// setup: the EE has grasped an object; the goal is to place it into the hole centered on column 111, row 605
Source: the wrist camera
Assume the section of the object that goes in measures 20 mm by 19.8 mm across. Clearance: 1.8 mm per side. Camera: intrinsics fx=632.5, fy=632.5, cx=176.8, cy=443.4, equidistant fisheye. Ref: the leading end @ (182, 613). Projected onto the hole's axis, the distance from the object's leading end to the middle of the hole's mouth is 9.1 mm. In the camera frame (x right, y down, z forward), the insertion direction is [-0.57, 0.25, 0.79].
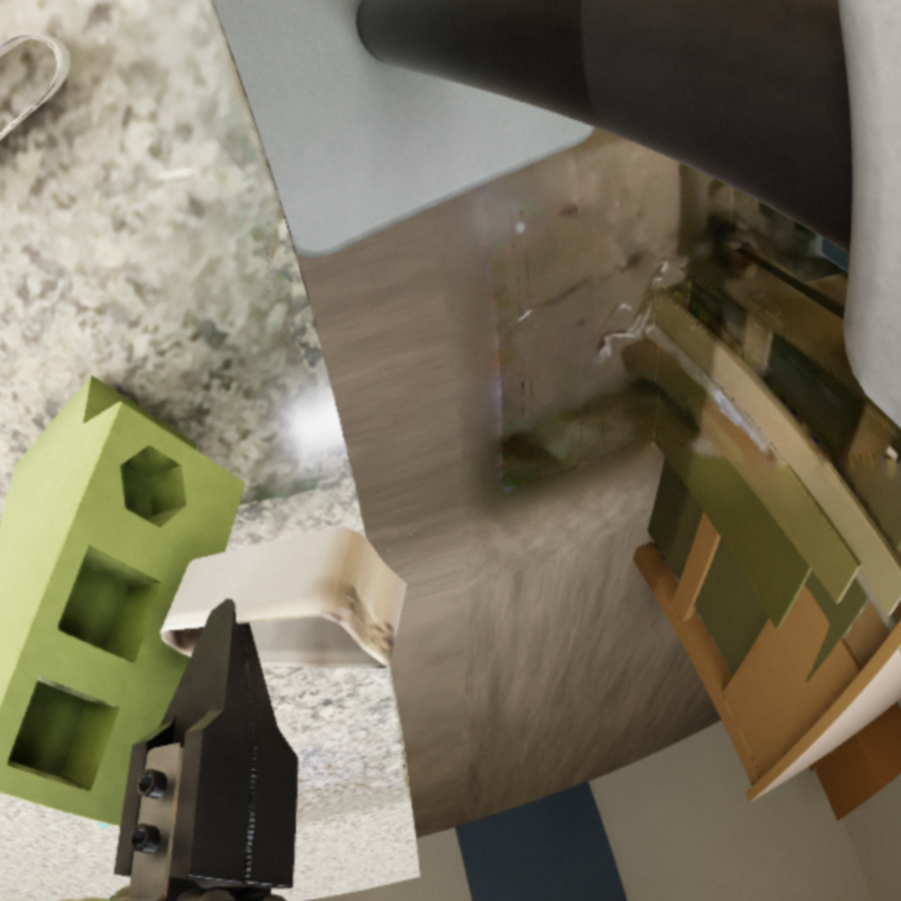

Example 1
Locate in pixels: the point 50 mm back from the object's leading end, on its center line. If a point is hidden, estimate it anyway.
(348, 600)
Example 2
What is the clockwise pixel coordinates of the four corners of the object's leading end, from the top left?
(184, 571), (207, 589), (181, 655), (156, 638)
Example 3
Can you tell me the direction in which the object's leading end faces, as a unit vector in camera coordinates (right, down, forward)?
[-0.66, 0.23, 0.72]
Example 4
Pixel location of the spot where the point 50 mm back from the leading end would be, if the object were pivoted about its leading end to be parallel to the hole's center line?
(329, 601)
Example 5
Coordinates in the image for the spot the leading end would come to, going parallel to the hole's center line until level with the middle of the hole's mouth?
(163, 614)
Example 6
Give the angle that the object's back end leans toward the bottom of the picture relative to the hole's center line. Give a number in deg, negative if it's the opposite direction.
0
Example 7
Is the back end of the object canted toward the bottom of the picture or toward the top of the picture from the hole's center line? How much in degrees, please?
0°
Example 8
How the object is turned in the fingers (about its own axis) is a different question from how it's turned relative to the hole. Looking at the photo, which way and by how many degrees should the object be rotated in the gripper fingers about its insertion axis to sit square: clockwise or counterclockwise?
counterclockwise, 7°
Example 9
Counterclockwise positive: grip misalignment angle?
-7°
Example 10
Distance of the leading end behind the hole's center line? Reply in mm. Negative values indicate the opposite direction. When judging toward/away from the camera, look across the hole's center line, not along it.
15.5
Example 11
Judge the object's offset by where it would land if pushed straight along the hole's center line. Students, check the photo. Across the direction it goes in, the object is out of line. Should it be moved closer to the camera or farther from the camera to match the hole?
Closer
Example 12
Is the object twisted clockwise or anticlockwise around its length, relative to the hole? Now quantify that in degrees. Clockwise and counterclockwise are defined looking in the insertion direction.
Clockwise, 7°
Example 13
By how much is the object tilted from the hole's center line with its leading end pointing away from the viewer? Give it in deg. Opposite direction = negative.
-7
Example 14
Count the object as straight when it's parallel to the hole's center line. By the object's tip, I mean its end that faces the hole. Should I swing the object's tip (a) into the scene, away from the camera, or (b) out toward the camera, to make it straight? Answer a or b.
a
